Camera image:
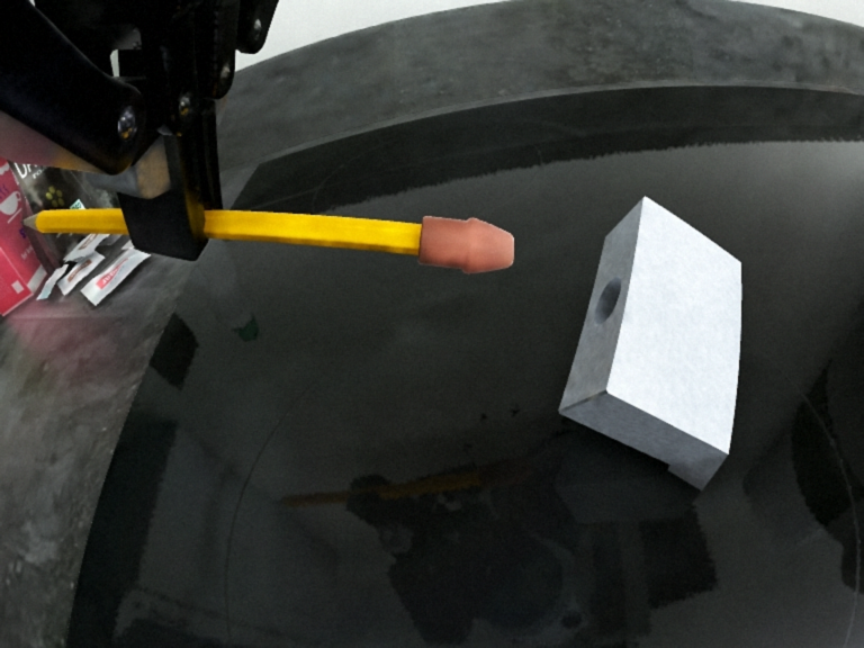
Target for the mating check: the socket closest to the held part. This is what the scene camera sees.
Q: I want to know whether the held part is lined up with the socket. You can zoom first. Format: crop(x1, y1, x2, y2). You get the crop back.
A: crop(330, 80, 720, 470)
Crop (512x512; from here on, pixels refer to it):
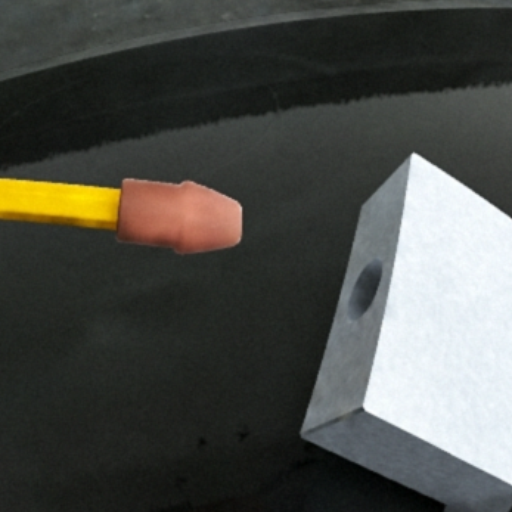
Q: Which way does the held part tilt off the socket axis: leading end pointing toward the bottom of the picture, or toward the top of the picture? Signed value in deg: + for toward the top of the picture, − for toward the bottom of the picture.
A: +19
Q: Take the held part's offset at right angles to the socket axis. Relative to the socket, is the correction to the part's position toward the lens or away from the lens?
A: Away from the lens
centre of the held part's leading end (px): [240, 224]
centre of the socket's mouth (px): [364, 289]
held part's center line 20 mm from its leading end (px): [132, 211]
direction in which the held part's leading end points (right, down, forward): [0.99, 0.11, 0.02]
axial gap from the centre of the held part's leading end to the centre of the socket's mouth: 29.4 mm
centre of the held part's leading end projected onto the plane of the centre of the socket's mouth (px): [372, 295]
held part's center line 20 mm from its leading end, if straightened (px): [142, 176]
